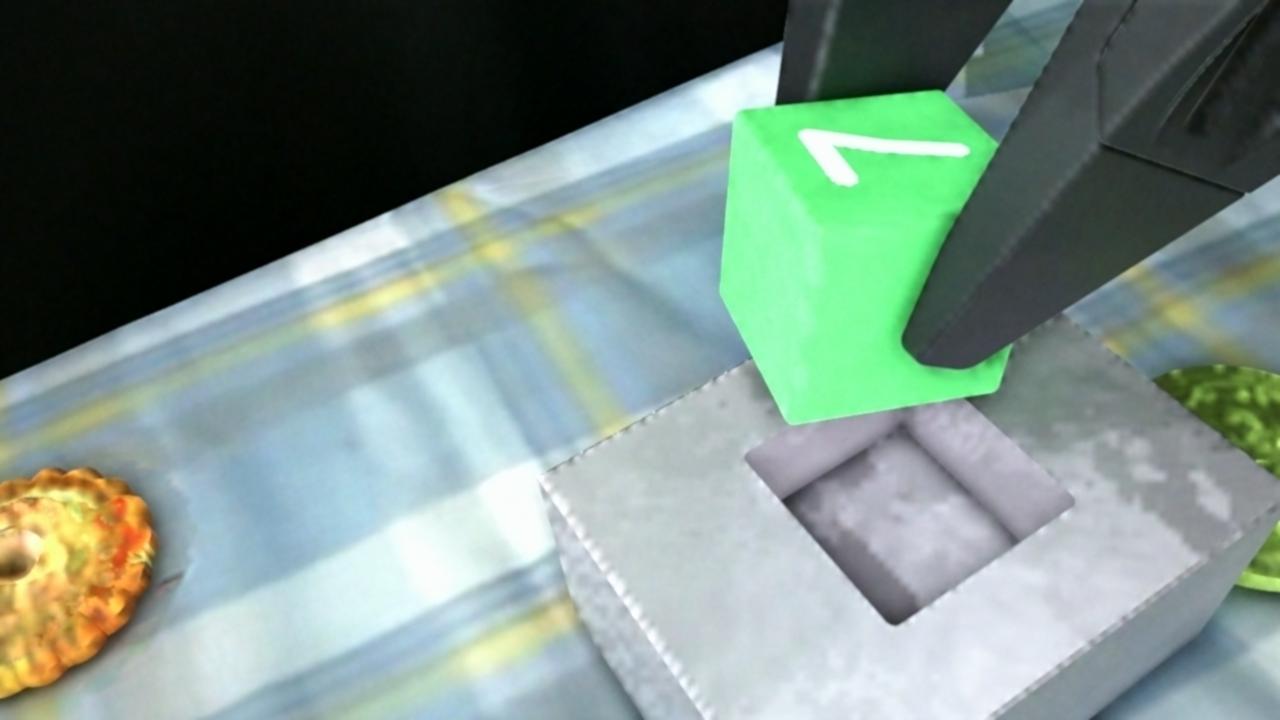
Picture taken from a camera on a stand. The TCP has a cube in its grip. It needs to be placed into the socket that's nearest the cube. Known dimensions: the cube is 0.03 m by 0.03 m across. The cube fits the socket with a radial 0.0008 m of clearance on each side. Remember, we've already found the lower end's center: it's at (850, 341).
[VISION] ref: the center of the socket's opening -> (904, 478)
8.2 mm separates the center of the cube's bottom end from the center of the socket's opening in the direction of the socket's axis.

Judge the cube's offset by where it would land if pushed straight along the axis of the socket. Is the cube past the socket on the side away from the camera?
Yes
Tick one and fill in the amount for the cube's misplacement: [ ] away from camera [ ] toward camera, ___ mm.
Away from camera, 15.9 mm
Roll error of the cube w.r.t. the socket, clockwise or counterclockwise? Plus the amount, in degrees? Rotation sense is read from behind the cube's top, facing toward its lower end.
18° clockwise
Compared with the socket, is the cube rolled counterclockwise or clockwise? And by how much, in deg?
18° clockwise
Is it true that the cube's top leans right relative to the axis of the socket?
Yes
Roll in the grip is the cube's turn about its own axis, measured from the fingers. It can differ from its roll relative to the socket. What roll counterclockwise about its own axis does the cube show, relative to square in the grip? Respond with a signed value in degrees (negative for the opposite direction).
-10
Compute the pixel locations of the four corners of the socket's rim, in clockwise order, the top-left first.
(740, 455), (914, 353), (1079, 502), (892, 629)
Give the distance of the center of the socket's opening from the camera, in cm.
14.7 cm
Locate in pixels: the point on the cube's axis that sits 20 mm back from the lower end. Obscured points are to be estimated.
(873, 219)
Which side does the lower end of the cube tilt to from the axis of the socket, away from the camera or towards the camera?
Towards
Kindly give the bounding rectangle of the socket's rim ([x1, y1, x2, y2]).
[740, 353, 1079, 629]
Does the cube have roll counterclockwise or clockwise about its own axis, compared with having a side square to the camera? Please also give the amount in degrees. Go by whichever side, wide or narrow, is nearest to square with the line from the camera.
29° counterclockwise
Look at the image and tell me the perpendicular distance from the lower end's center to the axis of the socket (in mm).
18.7
